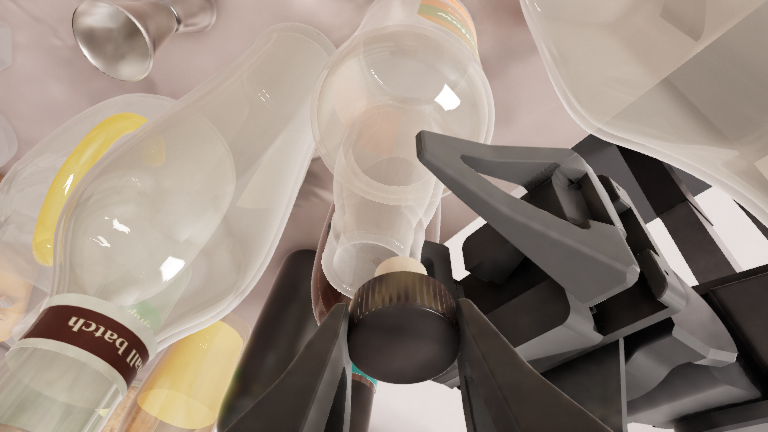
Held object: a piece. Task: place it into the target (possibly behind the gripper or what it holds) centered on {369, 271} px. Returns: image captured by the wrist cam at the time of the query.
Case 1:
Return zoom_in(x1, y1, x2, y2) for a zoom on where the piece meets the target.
zoom_in(250, 192, 490, 432)
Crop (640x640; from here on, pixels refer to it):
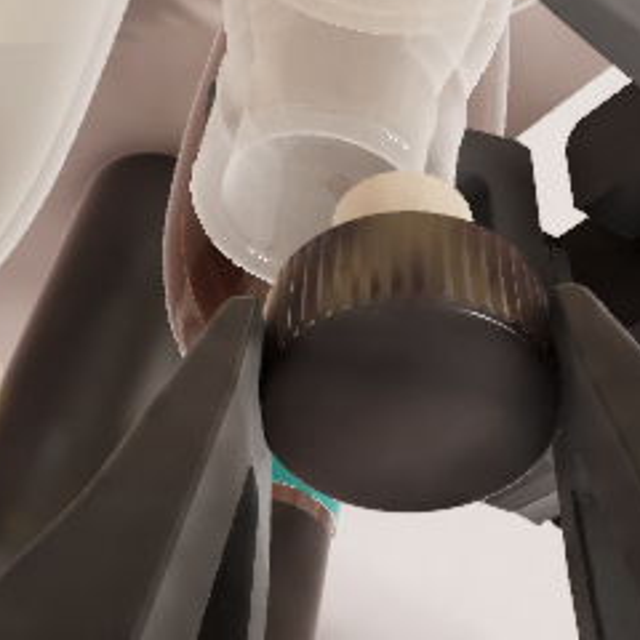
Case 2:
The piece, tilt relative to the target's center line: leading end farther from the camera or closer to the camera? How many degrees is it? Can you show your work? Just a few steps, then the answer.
If it were straight, the piece would be seen about 47° from end-on
It's seen about 39° from end-on
Its tail end leans 47 - 39 = 8° closer to the camera, so its leading end points farther from the camera
So: farther, 8°
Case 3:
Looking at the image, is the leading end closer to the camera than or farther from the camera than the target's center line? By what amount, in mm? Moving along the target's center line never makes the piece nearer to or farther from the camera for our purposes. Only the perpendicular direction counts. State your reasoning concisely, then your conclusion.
Leading end at x=402, y=222, target at x=318, y=211
Gap along the axis ≈ 2.7 mm
Pushed straight in, it lands at x=404, y=204
Its miss has a component of 21.3 px closer to the camera
Scale that way ≈ 6.16 px/mm
Offset = 21.3 / 6.16 = 3.5 mm
So: closer, 3.5 mm
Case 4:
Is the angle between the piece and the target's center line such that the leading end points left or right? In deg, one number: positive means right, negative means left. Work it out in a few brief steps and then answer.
Leading end at x=402, y=222
20 mm back along its center line: x=407, y=356
If it were straight, that would be at x=382, y=373
The difference has a component of 21.3 px right
At about 10.47 px/mm, that's 21.3 / 10.47 = 2.0 mm
Its tail end leans asin(2.0 / 20) = 6° that way, so its leading end points left
So: -6
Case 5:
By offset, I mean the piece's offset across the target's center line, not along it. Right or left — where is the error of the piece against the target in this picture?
Right
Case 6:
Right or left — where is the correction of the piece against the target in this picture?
Left
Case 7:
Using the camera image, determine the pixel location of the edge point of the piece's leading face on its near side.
x=411, y=166
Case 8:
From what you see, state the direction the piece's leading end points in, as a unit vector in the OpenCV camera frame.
[0.01, -0.52, 0.85]
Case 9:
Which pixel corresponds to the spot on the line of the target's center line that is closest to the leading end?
x=314, y=228
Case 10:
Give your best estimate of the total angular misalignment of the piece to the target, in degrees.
10°
